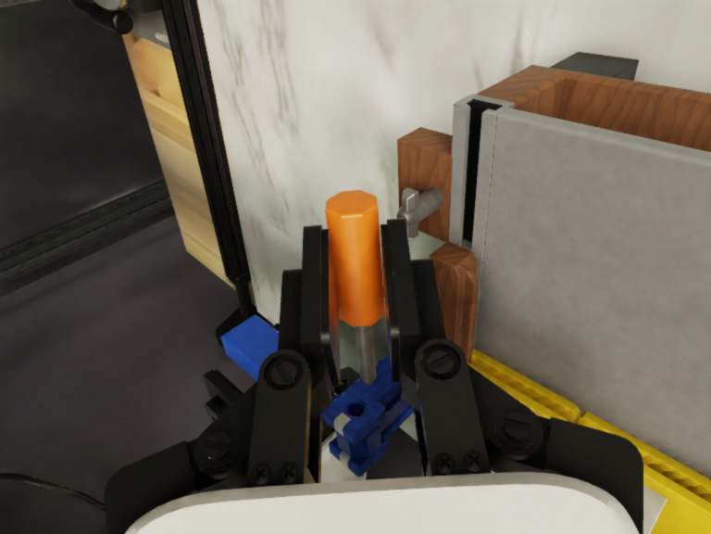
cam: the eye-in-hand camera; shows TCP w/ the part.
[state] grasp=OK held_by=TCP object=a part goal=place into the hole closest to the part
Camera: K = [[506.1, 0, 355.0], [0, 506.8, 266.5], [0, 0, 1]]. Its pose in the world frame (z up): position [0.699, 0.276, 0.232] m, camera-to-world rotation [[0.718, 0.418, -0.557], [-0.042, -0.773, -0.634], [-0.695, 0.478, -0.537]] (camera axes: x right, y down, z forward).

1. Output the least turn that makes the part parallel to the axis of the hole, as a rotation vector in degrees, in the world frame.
[0, 0, -1]

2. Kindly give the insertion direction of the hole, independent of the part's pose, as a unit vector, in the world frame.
[0.04, -1.00, 0.00]

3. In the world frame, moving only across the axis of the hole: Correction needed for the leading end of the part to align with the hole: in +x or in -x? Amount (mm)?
-x, 5 mm

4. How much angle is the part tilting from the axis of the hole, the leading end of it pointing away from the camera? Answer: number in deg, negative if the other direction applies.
-1

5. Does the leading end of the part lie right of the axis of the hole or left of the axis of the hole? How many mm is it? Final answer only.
right, 6 mm

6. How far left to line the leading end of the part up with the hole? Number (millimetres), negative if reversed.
+6

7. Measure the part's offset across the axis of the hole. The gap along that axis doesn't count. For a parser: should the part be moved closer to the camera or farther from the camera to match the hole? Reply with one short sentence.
It should be moved farther from the camera.

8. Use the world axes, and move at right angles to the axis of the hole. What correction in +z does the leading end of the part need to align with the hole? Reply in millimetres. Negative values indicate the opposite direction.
+4

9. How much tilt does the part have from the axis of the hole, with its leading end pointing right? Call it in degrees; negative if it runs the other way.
+1
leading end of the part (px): (368, 382)
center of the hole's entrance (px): (355, 407)
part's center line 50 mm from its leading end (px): (358, 278)
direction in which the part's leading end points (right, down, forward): [0.08, 0.80, 0.60]
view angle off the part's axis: 41 degrees
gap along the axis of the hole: 16 mm
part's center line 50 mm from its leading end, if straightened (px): (360, 279)
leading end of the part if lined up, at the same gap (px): (352, 380)
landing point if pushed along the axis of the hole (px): (371, 409)
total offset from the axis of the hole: 6 mm
